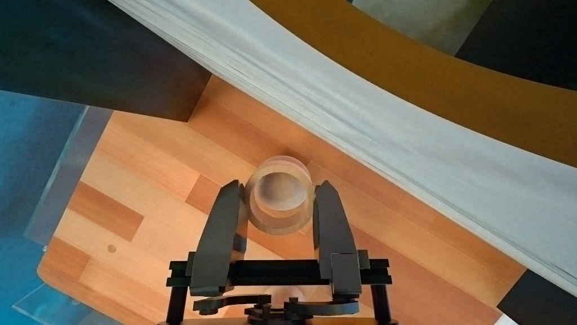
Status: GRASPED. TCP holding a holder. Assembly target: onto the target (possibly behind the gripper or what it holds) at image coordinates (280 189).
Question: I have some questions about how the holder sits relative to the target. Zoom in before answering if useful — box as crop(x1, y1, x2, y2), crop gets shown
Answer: crop(220, 130, 320, 230)
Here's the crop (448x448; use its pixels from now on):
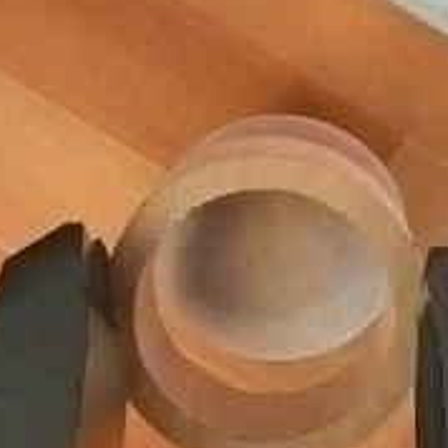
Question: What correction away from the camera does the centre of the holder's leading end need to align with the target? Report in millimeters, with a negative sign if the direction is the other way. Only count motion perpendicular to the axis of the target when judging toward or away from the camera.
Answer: 0.2
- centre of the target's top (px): (271, 266)
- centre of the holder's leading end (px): (270, 282)
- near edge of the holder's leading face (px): (294, 138)
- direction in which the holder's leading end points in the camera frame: [0.01, -0.15, 0.99]
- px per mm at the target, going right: 6.8
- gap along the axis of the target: 9.4 mm
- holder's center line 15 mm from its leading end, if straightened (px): (264, 315)
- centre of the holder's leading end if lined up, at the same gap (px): (268, 283)
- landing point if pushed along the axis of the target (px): (273, 265)
